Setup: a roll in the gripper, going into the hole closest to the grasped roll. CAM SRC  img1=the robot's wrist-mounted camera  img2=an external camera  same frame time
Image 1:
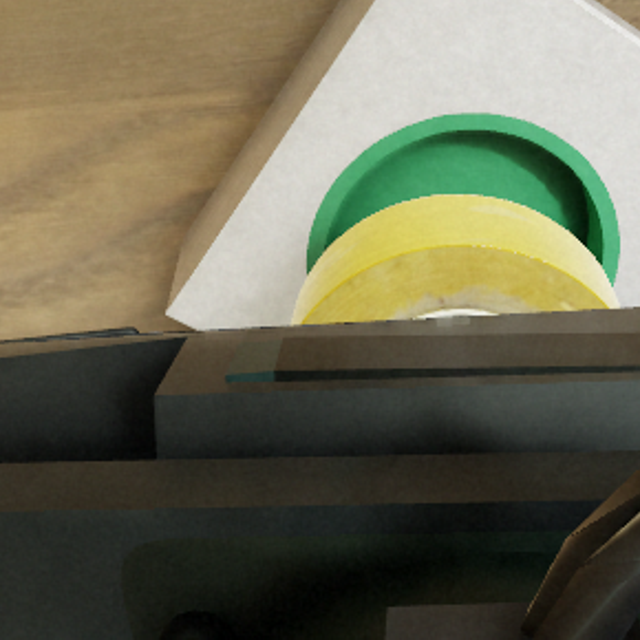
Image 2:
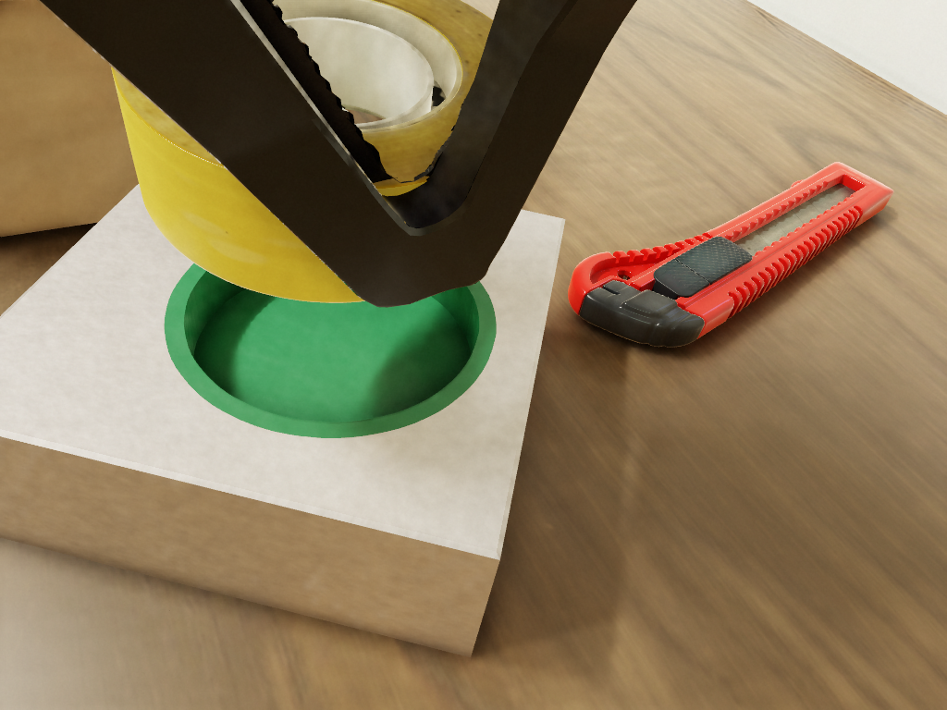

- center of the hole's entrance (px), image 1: (465,260)
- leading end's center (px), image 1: (456,345)
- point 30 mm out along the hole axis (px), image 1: (491,340)
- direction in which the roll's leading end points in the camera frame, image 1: [-0.01, -0.31, 0.95]
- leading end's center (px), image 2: (332,172)
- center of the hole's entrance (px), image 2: (336,310)
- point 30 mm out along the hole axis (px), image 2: (335,173)
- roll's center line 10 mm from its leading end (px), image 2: (332,114)
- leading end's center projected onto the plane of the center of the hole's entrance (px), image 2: (333,335)
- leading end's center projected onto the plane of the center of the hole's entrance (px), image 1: (432,251)
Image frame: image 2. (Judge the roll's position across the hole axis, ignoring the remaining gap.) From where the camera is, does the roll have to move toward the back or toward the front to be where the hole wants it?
back
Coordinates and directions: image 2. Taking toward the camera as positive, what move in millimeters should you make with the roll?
-7.1 mm
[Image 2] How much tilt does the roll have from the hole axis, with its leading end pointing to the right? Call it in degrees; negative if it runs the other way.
-1
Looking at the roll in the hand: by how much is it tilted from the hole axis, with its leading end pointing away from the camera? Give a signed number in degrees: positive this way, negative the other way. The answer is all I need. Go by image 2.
7
